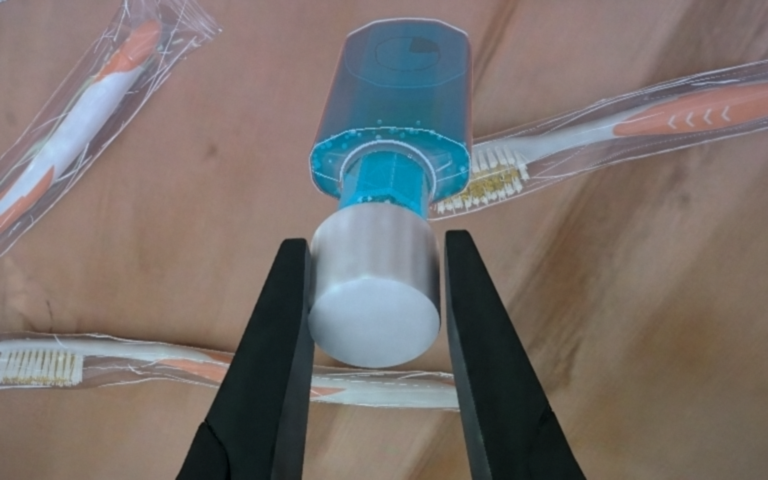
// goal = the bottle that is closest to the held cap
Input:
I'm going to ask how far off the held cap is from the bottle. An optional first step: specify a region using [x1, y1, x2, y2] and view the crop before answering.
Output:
[230, 70, 490, 330]
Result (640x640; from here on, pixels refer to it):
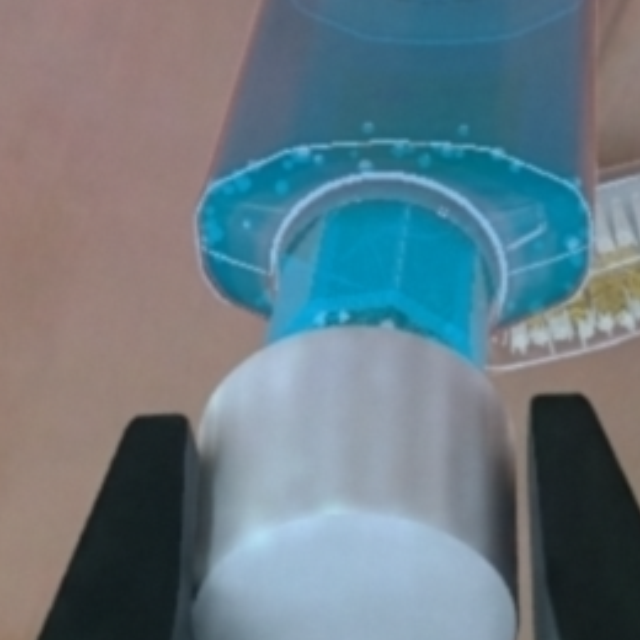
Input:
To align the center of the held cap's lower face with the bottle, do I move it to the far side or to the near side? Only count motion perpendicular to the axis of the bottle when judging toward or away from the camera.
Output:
Far side
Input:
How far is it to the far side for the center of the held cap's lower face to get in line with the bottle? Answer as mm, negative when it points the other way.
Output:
5
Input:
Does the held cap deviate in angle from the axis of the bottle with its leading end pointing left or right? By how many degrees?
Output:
Left, 5 deg
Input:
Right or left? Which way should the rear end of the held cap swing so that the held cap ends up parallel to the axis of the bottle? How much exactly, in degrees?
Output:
Left, 5 deg
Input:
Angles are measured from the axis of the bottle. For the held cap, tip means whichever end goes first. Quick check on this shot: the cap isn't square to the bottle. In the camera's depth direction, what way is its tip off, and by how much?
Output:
Toward the camera, 6°
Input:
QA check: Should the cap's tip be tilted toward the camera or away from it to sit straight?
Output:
The tip should be tilted 6° away from the camera.
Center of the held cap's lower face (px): (357, 445)
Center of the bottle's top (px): (372, 383)
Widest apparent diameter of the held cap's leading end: 316 px
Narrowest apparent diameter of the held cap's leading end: 232 px
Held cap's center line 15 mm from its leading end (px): (354, 595)
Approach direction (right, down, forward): [0.08, -0.58, 0.81]
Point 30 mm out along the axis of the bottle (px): (334, 631)
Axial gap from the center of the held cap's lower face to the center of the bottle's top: 15 mm
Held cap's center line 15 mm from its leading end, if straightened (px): (336, 577)
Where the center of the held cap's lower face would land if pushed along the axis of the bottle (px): (374, 334)
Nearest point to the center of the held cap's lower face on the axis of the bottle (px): (355, 495)
